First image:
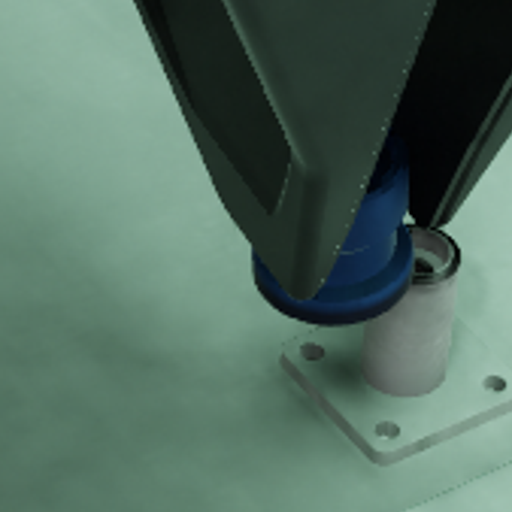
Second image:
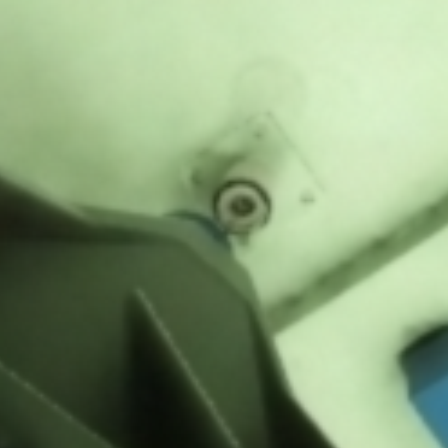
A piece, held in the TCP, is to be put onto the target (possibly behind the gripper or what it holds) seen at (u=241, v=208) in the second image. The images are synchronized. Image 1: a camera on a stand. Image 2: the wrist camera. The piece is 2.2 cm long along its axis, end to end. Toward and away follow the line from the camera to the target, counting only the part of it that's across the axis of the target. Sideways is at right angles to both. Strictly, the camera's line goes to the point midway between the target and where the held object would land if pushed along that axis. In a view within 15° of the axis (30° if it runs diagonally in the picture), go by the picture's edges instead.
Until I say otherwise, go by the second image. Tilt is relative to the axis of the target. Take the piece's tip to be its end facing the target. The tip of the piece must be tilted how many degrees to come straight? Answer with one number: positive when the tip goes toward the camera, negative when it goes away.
-5.8°

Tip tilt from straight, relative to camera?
5.8° toward the camera.

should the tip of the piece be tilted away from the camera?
yes

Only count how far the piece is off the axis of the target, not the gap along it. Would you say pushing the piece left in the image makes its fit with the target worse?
Yes

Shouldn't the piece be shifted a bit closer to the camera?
Yes
